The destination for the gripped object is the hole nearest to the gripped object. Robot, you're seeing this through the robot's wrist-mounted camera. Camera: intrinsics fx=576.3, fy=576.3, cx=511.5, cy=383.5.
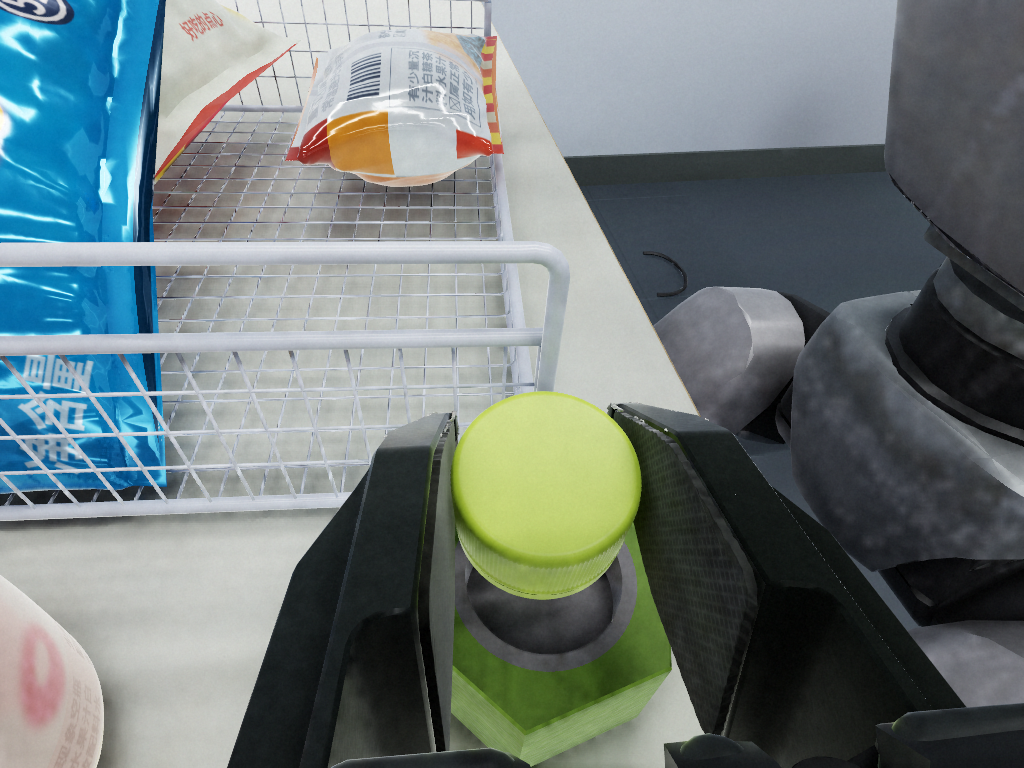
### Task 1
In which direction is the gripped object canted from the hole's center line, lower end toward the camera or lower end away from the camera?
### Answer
away
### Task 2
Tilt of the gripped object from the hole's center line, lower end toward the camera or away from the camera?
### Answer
away
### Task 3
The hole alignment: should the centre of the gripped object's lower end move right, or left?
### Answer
right
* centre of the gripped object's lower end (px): (539, 513)
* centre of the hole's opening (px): (543, 572)
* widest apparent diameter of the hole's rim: 159 px
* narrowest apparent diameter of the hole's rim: 147 px
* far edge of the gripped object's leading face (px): (552, 440)
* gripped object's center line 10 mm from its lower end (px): (543, 490)
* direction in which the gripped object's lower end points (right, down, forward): [-0.02, 0.56, 0.83]
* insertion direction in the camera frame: [-0.04, 0.69, 0.72]
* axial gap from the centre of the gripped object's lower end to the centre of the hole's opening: 2.13 cm
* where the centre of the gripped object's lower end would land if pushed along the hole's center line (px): (531, 568)
